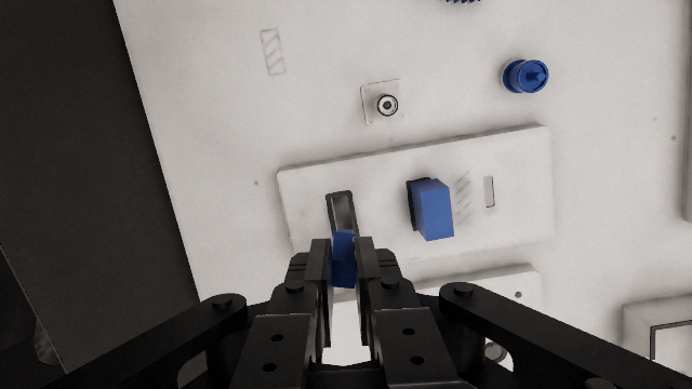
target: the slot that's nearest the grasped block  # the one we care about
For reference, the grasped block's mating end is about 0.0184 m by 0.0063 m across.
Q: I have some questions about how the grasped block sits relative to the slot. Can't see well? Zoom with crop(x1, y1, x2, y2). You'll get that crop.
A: crop(260, 140, 420, 300)
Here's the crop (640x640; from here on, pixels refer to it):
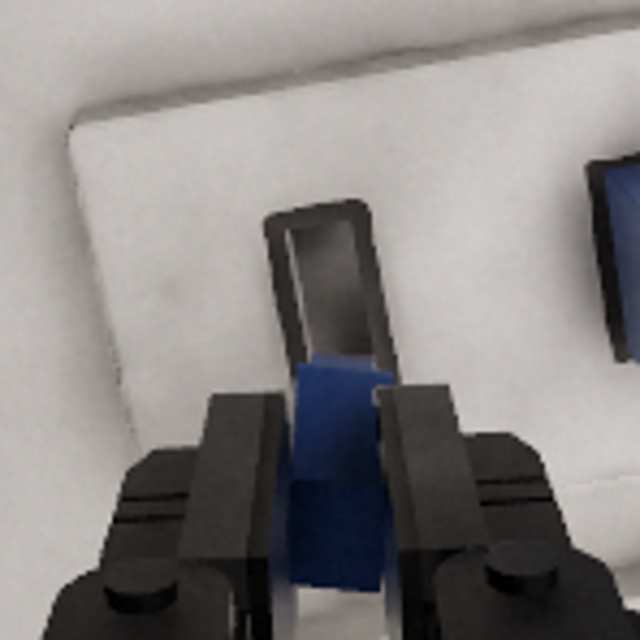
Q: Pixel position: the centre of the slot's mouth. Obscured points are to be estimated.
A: (332, 309)
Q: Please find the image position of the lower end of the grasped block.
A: (332, 442)
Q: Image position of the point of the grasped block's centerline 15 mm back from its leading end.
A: (334, 491)
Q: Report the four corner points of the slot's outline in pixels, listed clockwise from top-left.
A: (282, 230), (351, 219), (380, 386), (314, 397)
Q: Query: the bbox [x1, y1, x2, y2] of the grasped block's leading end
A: [292, 351, 373, 531]
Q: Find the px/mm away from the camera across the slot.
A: 8.7
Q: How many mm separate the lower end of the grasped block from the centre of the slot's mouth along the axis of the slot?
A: 17.1 mm
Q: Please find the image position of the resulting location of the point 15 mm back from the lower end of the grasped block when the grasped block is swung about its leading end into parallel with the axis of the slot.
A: (334, 504)
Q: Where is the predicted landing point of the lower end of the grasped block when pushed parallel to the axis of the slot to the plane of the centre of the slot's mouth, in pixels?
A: (331, 382)
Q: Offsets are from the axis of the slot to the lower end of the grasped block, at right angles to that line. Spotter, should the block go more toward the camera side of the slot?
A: Yes
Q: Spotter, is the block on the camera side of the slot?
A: No
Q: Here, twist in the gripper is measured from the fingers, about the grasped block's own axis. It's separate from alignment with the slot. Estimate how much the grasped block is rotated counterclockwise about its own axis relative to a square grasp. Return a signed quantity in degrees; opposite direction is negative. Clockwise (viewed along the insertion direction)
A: -9
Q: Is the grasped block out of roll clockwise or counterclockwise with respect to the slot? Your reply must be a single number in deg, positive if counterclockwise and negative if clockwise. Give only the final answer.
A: -16
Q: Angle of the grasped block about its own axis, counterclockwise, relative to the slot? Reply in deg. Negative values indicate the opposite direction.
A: -16
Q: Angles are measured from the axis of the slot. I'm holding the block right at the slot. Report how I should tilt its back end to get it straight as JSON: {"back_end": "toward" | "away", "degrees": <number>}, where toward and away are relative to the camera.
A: {"back_end": "away", "degrees": 5}
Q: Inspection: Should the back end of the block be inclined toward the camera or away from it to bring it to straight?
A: The back end should be inclined 5° away from the camera.
